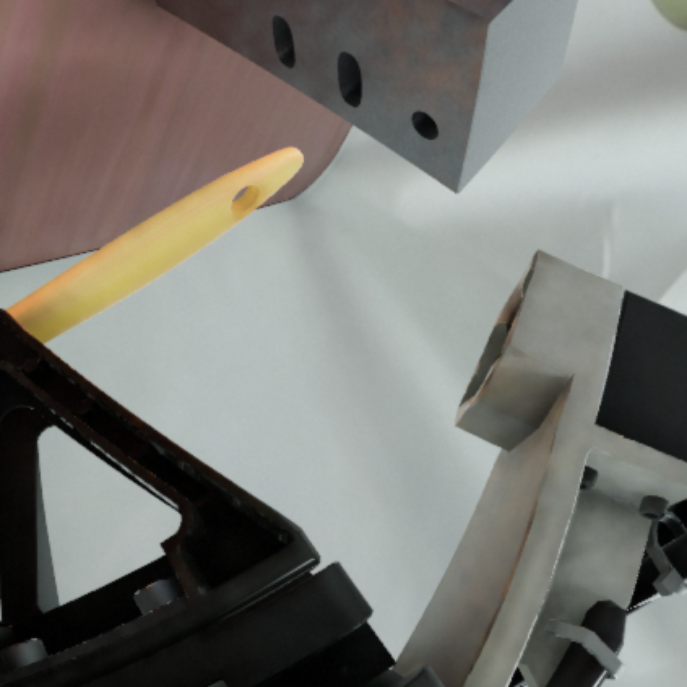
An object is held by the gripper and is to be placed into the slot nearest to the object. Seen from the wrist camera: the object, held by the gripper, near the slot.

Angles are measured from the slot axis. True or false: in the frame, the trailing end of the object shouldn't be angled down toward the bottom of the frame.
False
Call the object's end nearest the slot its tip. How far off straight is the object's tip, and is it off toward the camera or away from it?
5°, toward the camera
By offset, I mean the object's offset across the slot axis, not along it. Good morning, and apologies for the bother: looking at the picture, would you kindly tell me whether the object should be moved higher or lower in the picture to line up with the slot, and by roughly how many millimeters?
Higher, by 6.1 mm
